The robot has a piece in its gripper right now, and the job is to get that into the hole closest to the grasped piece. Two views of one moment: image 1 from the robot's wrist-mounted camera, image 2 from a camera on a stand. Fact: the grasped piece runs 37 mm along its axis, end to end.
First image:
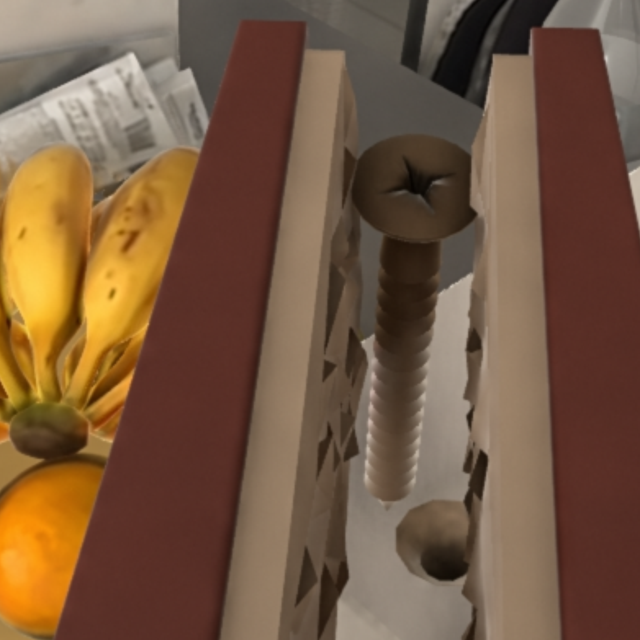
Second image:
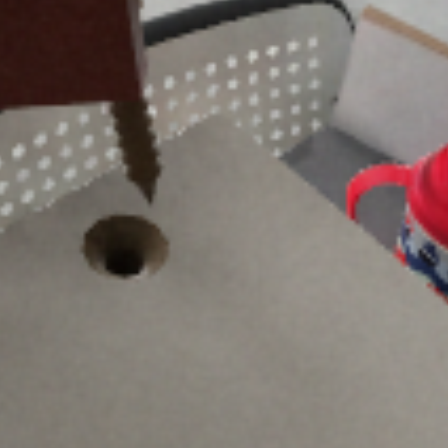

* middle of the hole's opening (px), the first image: [448, 541]
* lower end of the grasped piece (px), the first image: [386, 511]
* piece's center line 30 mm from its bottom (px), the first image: [410, 258]
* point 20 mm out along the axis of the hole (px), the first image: [476, 335]
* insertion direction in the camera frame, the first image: [-0.09, 0.83, 0.54]
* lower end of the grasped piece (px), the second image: [151, 206]
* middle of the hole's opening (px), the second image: [125, 247]
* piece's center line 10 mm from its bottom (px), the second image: [132, 123]
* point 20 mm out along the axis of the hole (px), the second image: [137, 71]
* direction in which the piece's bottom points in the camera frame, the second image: [0.24, 0.62, 0.75]
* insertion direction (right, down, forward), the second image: [0.02, 0.60, 0.80]
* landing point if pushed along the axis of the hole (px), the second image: [151, 211]
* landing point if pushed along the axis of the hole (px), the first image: [386, 517]
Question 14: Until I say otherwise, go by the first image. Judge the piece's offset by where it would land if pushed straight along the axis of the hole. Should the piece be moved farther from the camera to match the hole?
No
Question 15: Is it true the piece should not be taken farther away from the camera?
Yes
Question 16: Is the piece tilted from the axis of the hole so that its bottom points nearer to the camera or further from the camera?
further
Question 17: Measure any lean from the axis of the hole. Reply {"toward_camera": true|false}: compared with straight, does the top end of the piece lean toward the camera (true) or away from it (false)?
{"toward_camera": true}
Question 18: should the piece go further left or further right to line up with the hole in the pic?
further right
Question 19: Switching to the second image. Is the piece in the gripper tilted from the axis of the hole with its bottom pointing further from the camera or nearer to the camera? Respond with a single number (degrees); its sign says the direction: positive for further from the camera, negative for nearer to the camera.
-1.3
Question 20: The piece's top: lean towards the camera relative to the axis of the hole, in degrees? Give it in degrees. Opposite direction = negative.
-1.3
